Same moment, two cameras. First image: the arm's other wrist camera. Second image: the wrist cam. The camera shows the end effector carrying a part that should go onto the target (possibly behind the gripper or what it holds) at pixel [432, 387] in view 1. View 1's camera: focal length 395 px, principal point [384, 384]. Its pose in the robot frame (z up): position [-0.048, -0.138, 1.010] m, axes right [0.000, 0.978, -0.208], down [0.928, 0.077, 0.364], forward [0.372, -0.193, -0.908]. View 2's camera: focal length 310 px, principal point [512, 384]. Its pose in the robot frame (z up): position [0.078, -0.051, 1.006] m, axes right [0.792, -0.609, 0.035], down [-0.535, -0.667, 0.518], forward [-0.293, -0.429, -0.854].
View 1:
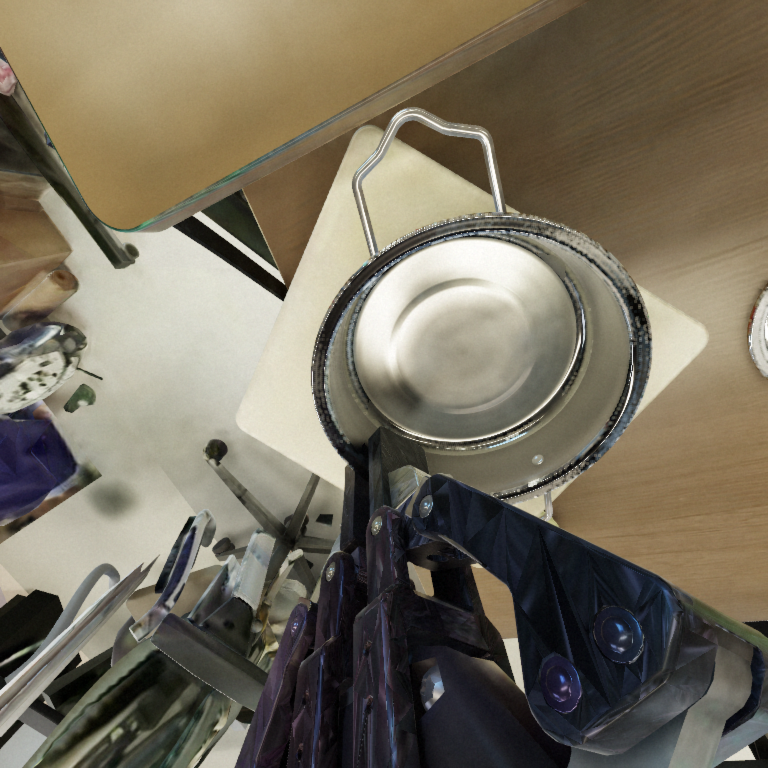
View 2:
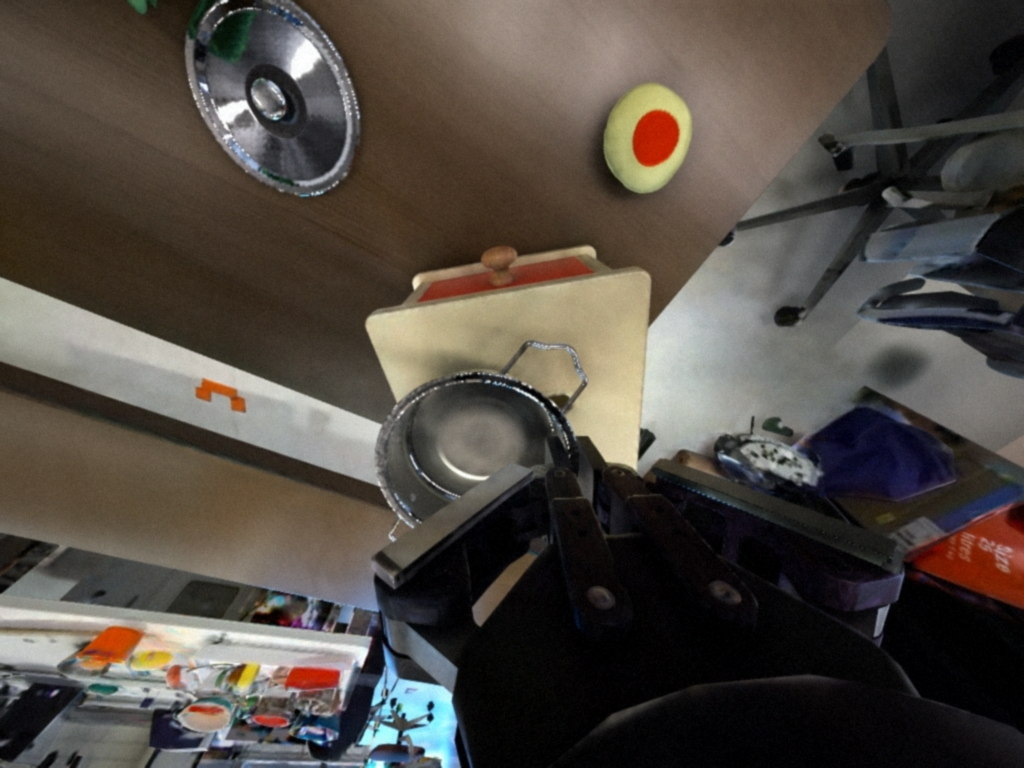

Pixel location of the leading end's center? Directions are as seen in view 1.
[462, 351]
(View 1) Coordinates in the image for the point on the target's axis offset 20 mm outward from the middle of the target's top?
[427, 406]
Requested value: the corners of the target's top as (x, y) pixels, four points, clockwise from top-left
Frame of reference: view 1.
[359, 114], [721, 332], [481, 574], [230, 425]
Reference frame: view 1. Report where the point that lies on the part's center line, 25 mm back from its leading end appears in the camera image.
[473, 385]
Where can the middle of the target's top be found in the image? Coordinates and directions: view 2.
[523, 413]
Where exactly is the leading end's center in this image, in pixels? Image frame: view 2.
[482, 439]
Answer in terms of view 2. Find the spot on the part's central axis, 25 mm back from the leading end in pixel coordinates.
[478, 464]
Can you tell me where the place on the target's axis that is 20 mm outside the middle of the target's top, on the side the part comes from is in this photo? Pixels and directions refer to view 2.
[525, 434]
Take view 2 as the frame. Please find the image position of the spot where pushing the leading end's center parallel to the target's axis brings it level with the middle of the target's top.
[483, 420]
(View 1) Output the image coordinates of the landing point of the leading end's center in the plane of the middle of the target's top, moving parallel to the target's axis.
[463, 338]
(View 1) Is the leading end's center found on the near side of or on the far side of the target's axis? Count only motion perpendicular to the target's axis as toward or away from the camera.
near side
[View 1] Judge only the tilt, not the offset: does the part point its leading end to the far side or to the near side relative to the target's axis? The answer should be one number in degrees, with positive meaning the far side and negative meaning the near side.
-6
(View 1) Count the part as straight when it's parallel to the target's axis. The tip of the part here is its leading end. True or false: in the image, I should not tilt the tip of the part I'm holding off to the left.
True
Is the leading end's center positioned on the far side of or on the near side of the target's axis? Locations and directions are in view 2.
far side
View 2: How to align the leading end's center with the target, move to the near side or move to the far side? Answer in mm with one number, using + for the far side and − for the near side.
-4.5
